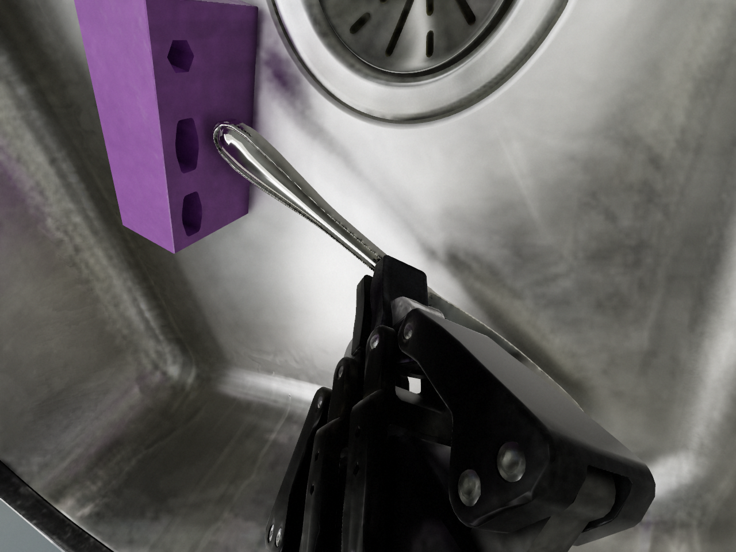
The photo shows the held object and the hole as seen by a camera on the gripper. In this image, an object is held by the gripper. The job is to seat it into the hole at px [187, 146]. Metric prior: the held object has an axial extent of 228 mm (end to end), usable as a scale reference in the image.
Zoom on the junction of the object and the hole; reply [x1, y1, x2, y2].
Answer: [120, 20, 380, 280]
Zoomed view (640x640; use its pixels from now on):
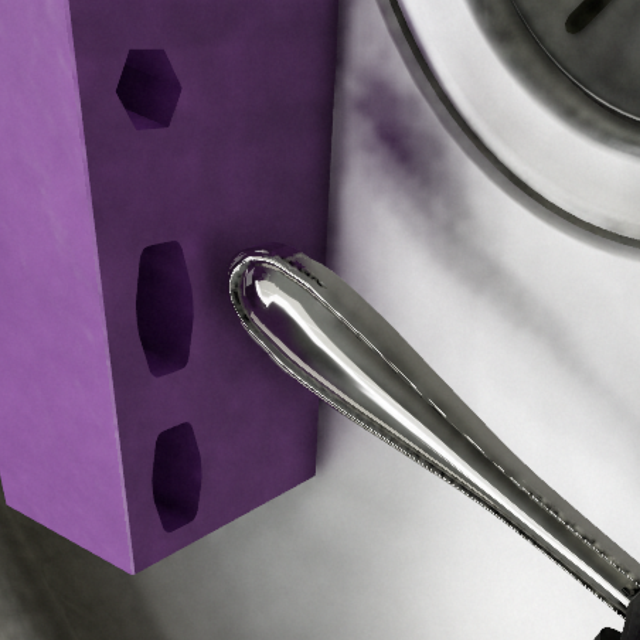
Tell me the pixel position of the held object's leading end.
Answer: (236, 264)
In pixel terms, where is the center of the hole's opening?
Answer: (165, 311)
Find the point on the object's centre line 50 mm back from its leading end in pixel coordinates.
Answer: (460, 449)
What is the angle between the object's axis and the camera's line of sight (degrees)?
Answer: 64°
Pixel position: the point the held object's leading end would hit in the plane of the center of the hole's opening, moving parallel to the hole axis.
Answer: (223, 257)
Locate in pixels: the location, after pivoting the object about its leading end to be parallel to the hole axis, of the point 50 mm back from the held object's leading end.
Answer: (478, 375)
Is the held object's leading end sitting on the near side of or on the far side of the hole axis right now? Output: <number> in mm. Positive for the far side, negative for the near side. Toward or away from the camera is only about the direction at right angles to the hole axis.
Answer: 7.9
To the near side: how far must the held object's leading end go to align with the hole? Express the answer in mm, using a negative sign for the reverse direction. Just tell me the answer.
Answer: 7.9
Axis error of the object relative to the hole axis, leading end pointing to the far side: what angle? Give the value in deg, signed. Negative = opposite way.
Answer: -13
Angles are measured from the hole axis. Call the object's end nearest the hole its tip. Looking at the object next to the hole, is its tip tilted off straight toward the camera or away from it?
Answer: Its tip is tilted off toward the camera.
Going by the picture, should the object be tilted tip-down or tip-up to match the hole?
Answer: tip-down
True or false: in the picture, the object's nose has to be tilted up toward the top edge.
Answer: False
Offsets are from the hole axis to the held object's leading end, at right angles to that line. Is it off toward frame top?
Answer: Yes
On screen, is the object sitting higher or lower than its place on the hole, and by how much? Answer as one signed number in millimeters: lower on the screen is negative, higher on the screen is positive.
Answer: +12.4 mm
